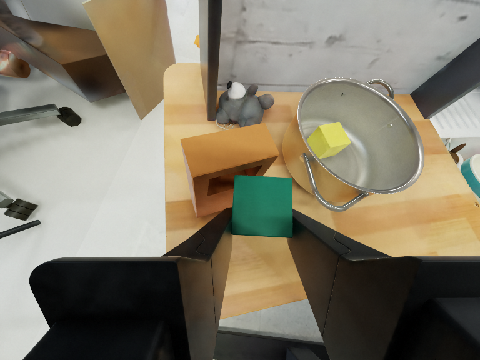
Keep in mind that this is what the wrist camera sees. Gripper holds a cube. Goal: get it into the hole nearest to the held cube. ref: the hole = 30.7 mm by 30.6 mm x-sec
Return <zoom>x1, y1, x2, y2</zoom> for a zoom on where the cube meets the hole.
<zoom>180, 90, 380, 290</zoom>
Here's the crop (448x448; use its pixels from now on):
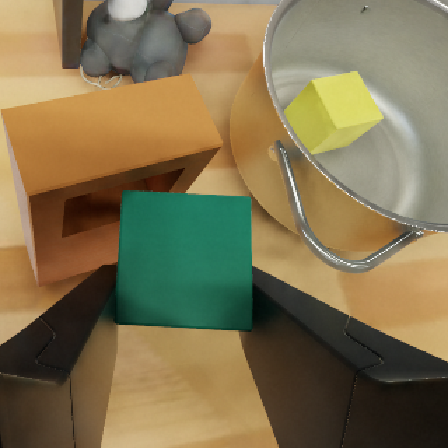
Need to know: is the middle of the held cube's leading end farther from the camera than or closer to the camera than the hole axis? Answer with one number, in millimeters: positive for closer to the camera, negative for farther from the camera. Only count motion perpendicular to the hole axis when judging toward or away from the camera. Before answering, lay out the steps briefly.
Leading end at [180, 206], hole at [118, 205]
Gap along the axis ≈ 7.1 mm
Pushed straight in, it lands at [170, 182]
Its miss has a component of 2.4 px closer to the camera
Scale that way ≈ 1.1 px/mm
Offset = 2.4 / 1.1 = 2.2 mm
=> 2.2
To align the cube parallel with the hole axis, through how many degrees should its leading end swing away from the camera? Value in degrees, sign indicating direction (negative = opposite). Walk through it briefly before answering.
If it were straight, the cube would be seen about 76° from end-on
It's seen about 77° from end-on
Its back end leans 77 - 76 = 1° farther from the camera, so its leading end points closer to the camera
=> 1
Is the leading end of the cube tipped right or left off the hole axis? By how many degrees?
23° right
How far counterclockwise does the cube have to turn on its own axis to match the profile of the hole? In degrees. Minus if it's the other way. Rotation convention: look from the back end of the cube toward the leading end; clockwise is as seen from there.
-12
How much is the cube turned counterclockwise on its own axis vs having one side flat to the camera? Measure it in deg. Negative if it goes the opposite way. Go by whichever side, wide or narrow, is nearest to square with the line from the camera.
-5
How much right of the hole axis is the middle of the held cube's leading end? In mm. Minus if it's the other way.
15.1
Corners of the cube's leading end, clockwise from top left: [121, 189], [251, 195], [225, 220], [125, 215]
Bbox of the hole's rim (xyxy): [61, 167, 185, 238]
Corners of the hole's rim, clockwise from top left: [65, 199], [185, 167], [156, 210], [61, 238]
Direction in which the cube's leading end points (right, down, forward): [0.05, -0.97, 0.24]
